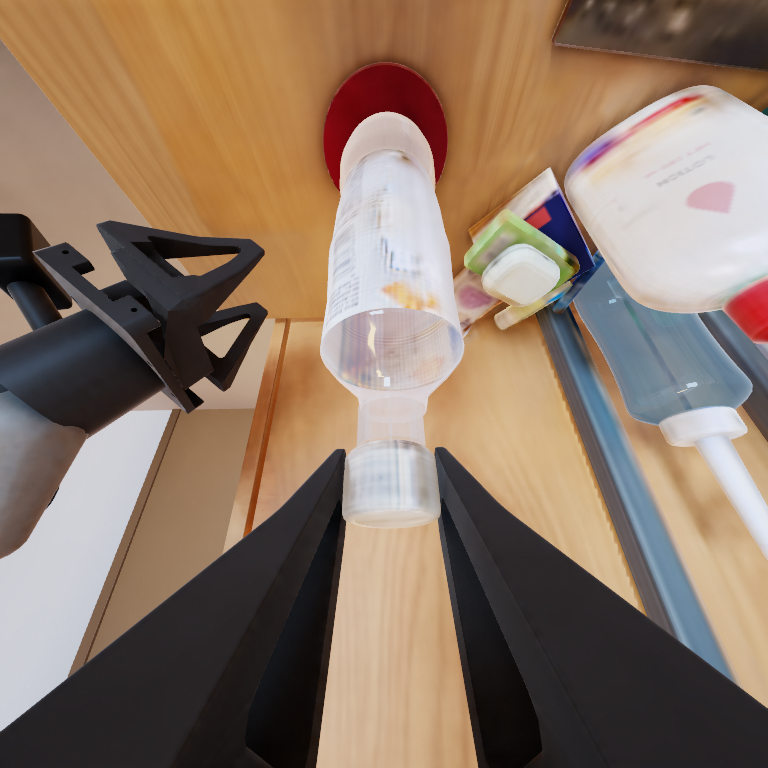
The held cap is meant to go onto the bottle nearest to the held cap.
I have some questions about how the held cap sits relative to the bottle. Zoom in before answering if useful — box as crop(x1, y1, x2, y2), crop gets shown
crop(310, 410, 450, 550)
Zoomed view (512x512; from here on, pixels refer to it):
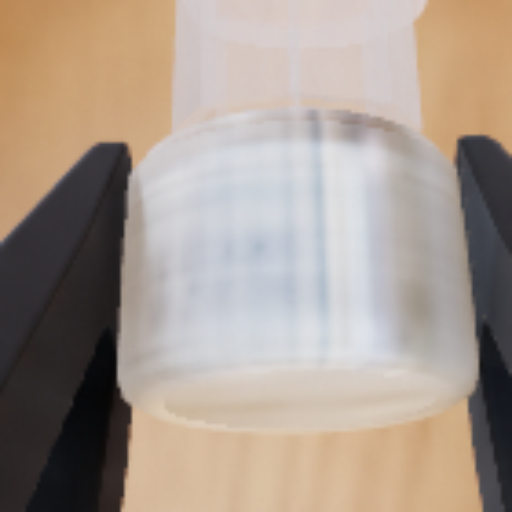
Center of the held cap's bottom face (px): [292, 169]
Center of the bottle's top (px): [296, 132]
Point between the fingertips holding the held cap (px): [293, 190]
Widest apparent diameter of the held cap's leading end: 302 px
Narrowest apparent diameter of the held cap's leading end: 120 px
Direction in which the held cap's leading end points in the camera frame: [-0.01, -0.80, 0.60]
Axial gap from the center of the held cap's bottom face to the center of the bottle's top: 4.8 mm
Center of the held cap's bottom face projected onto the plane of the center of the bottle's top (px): [291, 117]
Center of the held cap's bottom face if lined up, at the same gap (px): [297, 182]
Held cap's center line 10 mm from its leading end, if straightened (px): [294, 286]
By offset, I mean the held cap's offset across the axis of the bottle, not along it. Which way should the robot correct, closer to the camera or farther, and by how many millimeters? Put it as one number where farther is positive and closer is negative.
+4.8 mm
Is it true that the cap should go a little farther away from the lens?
Yes
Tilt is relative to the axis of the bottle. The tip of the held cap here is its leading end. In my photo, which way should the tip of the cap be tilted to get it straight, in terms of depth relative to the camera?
Toward the camera
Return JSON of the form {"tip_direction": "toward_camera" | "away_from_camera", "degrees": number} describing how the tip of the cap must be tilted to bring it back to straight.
{"tip_direction": "toward_camera", "degrees": 8}
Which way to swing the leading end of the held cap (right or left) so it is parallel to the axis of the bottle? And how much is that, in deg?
1° right
